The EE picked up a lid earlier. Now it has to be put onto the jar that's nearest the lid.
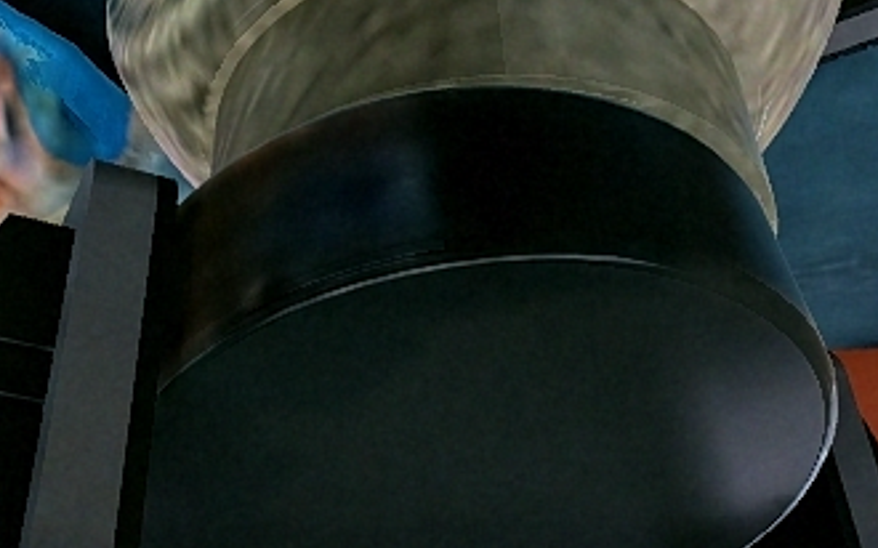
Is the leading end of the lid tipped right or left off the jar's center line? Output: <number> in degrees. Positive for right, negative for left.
-5
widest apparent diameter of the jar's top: 579 px
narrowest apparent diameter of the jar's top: 325 px
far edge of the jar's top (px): (493, 415)
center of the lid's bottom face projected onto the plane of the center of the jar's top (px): (447, 287)
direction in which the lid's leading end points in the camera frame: [-0.08, -0.69, 0.72]
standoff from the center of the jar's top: 4.5 mm
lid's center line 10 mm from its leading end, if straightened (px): (455, 423)
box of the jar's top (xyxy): [201, 85, 777, 415]
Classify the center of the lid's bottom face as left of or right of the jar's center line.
left
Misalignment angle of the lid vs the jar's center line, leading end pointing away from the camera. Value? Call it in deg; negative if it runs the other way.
6
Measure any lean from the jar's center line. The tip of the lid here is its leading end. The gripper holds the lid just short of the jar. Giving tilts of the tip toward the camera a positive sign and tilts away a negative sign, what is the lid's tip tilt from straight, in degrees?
-6°
